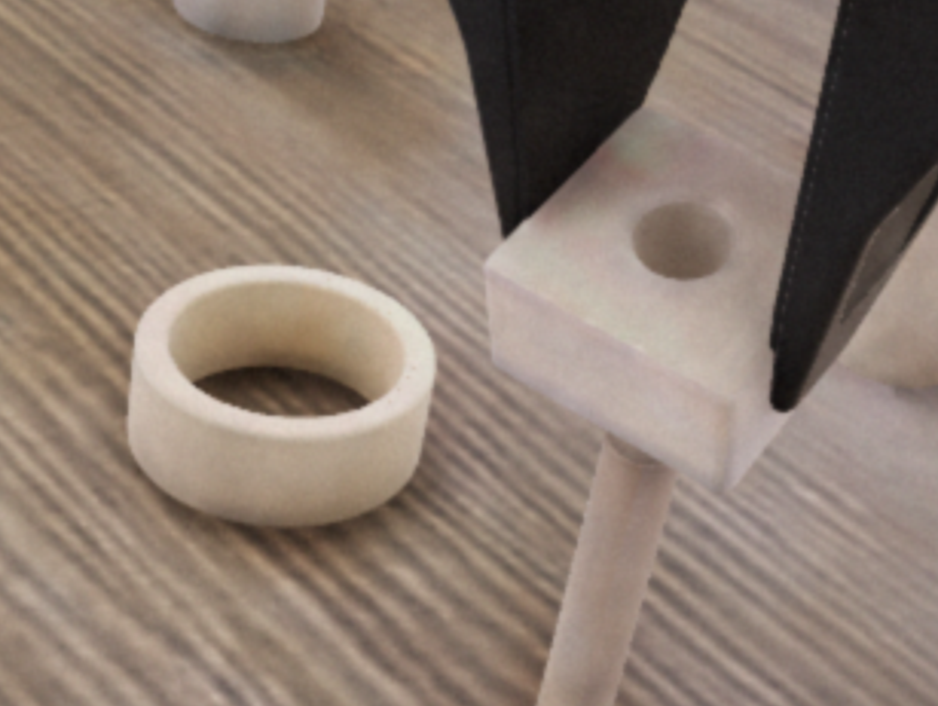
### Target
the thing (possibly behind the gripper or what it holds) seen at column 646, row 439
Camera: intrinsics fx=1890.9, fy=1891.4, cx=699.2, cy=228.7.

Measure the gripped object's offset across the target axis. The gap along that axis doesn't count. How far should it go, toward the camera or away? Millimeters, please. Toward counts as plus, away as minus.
+3 mm
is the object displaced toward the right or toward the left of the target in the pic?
toward the right
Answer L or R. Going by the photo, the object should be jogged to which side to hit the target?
L
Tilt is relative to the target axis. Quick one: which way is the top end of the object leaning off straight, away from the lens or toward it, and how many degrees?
Toward the lens, 19°
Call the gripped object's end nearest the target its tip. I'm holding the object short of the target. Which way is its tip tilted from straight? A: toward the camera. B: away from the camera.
B
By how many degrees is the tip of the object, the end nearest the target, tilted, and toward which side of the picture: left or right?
9° to the right
